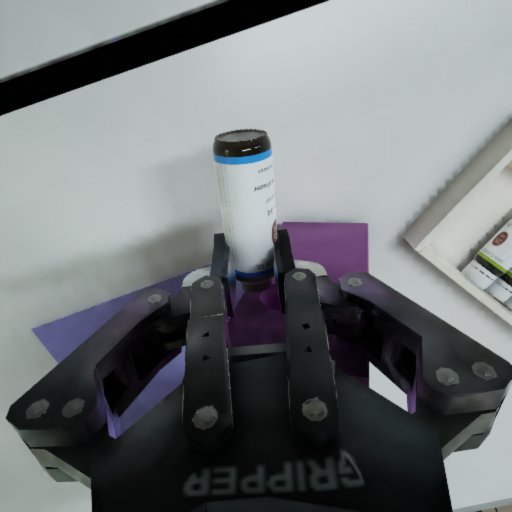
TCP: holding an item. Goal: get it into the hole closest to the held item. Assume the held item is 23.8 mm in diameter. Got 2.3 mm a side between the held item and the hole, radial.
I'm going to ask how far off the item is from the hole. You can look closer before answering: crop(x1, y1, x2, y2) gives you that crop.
crop(140, 110, 400, 370)
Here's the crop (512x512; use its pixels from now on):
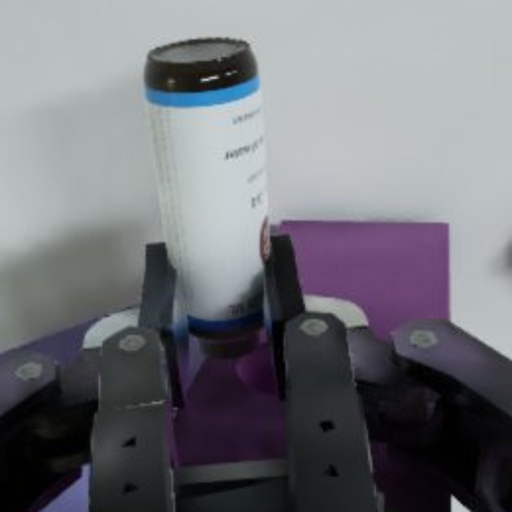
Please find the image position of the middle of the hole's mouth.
(292, 364)
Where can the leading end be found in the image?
(228, 340)
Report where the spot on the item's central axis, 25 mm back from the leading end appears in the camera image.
(219, 252)
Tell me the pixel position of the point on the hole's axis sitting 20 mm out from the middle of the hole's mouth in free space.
(288, 295)
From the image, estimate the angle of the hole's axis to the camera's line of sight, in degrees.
58
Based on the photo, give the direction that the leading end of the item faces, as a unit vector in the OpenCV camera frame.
[0.08, 0.85, 0.52]
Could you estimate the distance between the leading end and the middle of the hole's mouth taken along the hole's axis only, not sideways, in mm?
9.0
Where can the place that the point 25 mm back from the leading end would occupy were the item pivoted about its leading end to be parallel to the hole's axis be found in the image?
(219, 248)
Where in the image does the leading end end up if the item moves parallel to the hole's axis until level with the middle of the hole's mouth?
(231, 370)
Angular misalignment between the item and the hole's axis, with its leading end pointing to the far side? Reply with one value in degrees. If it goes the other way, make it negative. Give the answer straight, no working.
6
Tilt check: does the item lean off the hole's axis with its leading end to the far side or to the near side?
Far side
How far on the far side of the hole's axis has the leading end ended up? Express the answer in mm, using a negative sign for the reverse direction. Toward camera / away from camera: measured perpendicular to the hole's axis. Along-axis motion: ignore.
-0.7
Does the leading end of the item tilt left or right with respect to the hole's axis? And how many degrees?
0°
